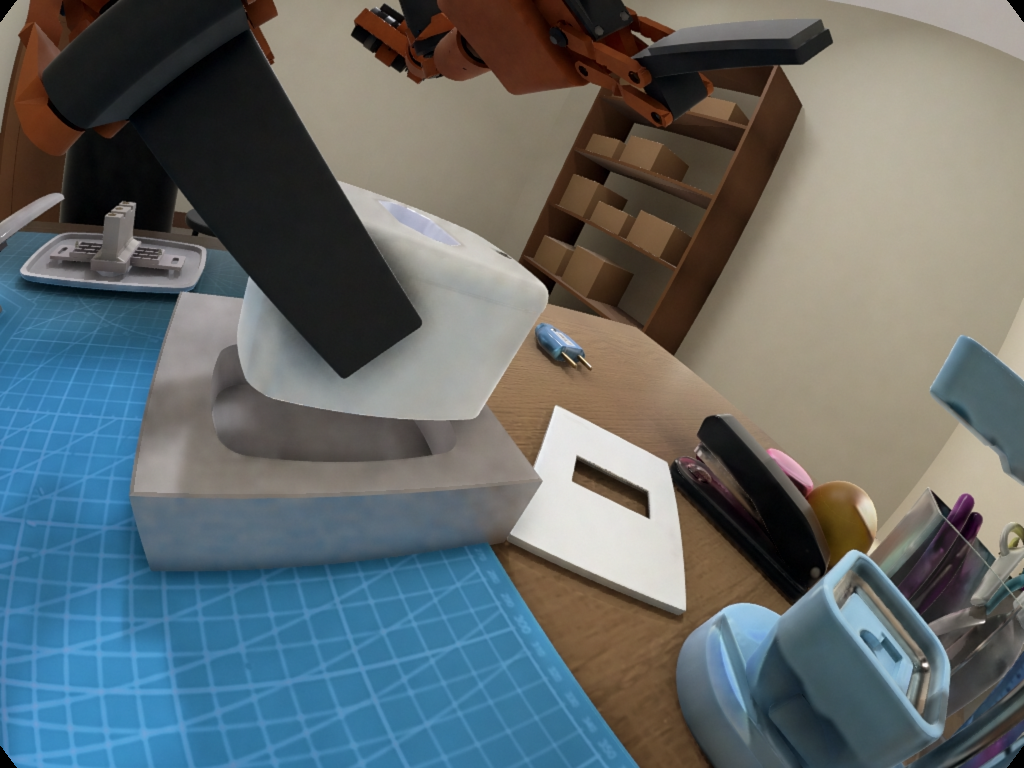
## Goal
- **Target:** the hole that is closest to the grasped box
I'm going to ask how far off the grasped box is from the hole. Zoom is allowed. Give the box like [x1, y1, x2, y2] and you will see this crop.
[120, 50, 640, 570]
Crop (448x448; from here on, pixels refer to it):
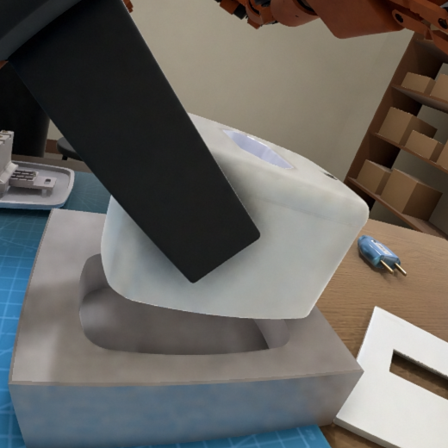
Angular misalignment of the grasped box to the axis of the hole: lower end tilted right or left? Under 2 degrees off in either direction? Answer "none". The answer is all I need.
Left
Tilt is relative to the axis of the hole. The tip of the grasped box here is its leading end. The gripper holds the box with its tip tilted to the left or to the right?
The tip is tilted to the left.
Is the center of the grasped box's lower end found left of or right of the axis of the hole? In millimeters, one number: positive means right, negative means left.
5.2
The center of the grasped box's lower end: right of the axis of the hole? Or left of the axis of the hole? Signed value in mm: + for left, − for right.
-5.2
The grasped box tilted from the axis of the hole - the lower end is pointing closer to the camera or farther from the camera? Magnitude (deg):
1 degree closer
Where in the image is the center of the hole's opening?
(183, 297)
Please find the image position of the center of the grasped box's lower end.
(205, 266)
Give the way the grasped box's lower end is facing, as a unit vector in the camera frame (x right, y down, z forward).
[-0.47, 0.80, 0.37]
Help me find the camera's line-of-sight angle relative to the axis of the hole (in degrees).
56
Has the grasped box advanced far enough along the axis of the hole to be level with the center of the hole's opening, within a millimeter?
No
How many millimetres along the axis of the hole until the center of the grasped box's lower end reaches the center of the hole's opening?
15.0 mm
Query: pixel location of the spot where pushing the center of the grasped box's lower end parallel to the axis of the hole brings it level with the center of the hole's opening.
(196, 298)
